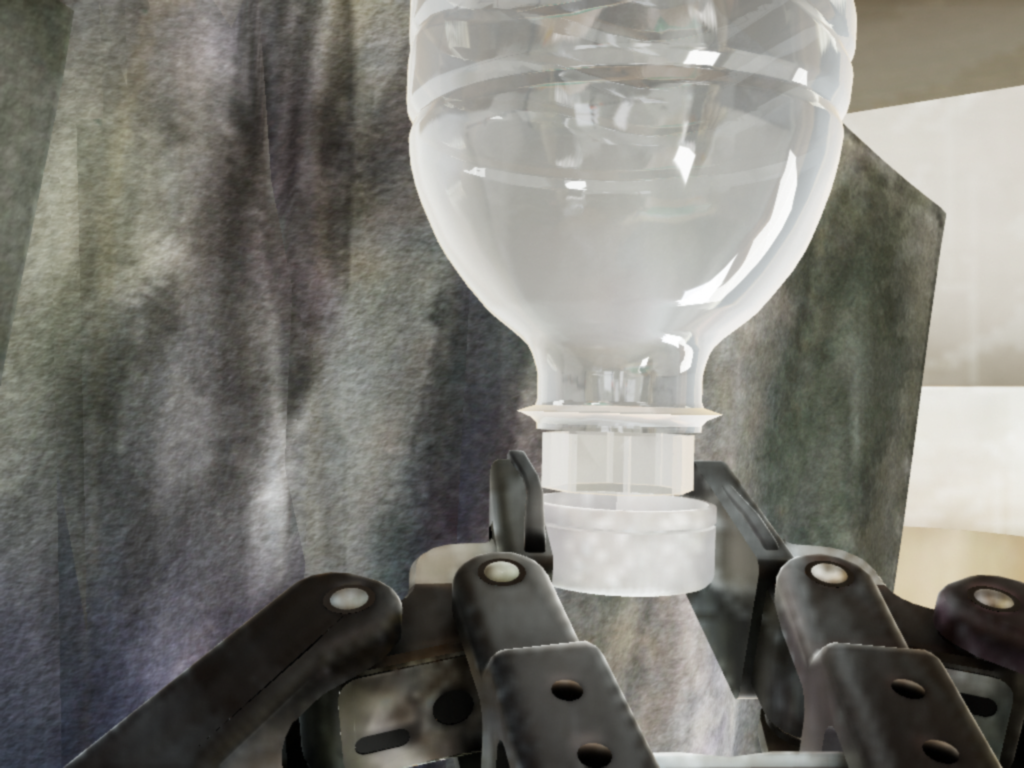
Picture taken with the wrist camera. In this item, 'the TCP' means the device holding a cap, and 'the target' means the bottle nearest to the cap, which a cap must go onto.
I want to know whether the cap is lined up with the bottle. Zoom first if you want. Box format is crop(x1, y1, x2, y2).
crop(520, 390, 790, 660)
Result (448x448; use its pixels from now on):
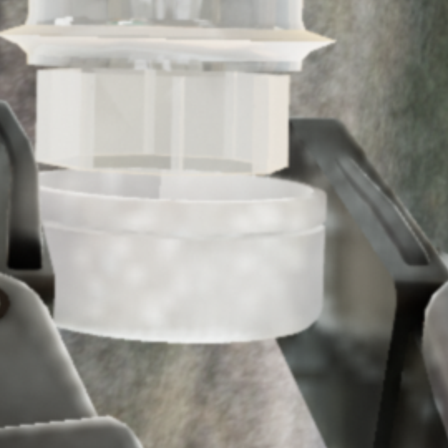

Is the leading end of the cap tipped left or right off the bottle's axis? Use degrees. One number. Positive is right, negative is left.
0

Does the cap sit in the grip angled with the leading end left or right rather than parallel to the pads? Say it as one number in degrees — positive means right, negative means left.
1

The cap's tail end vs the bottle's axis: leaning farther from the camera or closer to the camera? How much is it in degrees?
Farther, 1 degree

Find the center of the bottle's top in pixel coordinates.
(162, 164)

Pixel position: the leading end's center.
(169, 183)

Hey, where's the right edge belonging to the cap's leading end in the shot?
(325, 189)

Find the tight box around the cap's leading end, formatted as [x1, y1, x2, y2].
[15, 167, 326, 202]

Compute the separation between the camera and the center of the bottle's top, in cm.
15.7 cm

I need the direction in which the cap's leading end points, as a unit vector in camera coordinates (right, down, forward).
[0.03, -1.00, 0.01]

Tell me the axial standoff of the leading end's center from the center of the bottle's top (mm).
1.8 mm

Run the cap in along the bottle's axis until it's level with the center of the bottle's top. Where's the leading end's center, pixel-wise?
(169, 164)

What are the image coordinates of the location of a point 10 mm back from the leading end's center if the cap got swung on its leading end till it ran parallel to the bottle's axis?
(167, 291)
